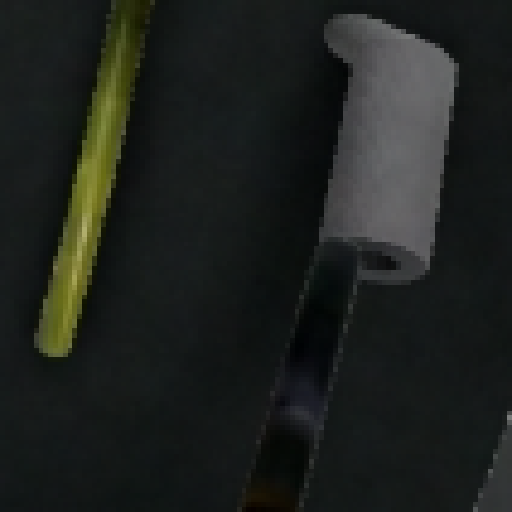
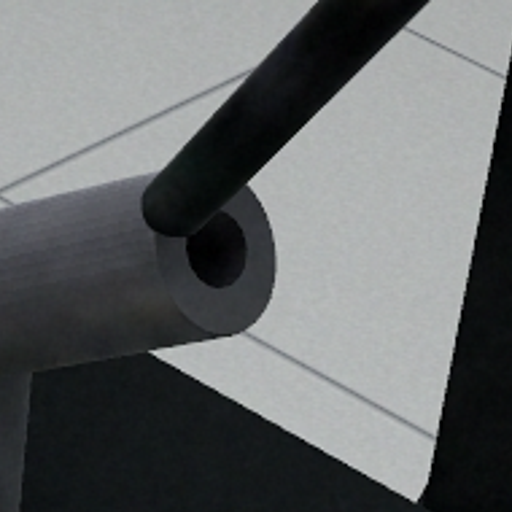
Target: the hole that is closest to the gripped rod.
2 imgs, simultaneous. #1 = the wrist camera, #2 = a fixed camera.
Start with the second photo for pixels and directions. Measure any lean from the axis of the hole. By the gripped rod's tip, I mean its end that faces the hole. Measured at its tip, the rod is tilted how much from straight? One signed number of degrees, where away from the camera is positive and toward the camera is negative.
+14°
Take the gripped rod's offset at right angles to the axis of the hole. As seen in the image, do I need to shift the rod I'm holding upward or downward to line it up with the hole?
downward
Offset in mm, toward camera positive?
8.0 mm
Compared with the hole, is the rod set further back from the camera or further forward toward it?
Further forward
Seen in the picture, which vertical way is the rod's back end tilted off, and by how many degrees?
Up, 19°
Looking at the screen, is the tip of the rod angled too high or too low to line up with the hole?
Too low
